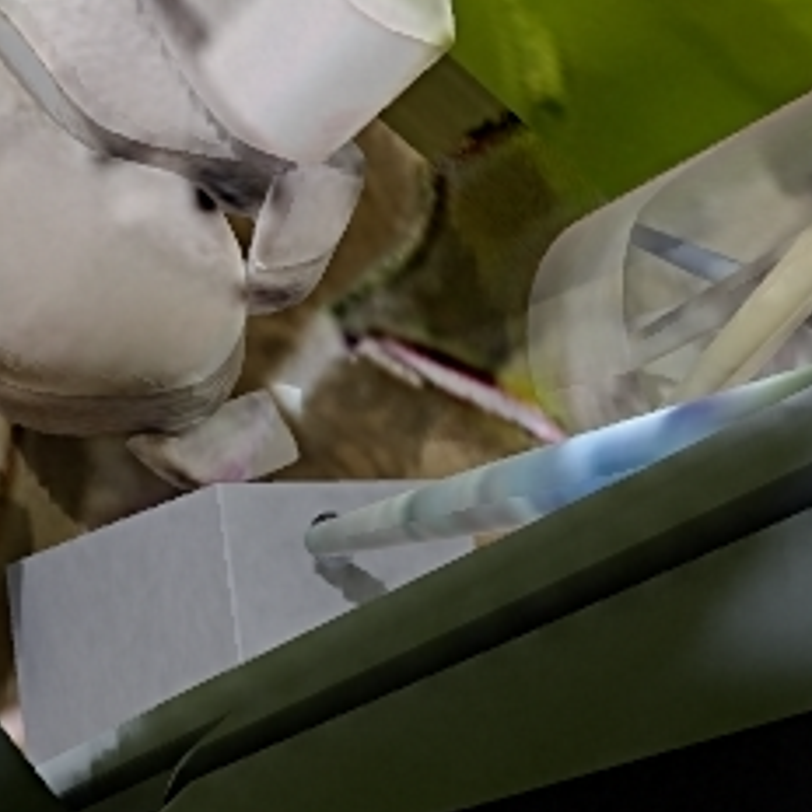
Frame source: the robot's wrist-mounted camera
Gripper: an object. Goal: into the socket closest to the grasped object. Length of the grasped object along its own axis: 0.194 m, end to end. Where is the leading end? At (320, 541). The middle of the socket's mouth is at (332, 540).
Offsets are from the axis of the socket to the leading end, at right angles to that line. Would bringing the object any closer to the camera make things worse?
Yes
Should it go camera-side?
No.
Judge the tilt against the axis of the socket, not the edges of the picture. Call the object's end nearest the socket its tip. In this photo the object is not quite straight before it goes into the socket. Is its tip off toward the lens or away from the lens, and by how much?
Away from the lens, 17°
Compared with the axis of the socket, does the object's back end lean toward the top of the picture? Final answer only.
No
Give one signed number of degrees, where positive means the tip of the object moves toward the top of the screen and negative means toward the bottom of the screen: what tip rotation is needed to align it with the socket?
-2
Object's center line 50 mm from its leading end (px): (518, 493)
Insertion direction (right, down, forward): [-0.66, 0.24, 0.71]
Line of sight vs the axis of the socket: 37 deg
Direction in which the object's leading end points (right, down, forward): [-0.44, 0.13, 0.89]
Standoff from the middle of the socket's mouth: 3.4 mm
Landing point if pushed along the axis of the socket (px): (301, 547)
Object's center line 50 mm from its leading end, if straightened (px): (645, 430)
